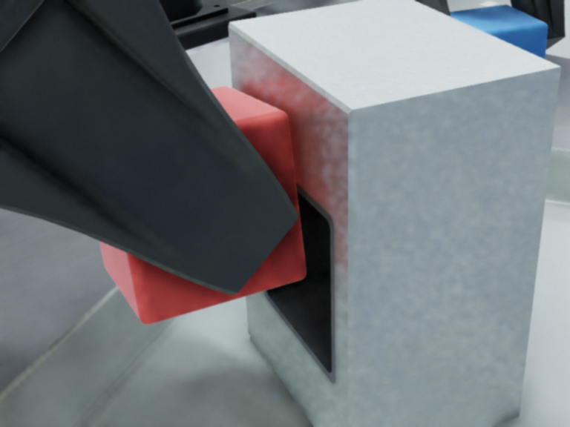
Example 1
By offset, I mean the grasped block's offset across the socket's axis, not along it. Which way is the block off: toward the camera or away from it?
Away from the camera, 1 mm.
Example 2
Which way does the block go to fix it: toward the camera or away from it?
Toward the camera, 1 mm.
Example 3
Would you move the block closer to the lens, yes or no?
Yes
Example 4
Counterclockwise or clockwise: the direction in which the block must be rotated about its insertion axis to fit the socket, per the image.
clockwise
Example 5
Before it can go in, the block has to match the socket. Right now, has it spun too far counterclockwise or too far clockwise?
counterclockwise
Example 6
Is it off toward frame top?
Yes
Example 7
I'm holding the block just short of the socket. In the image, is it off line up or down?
up
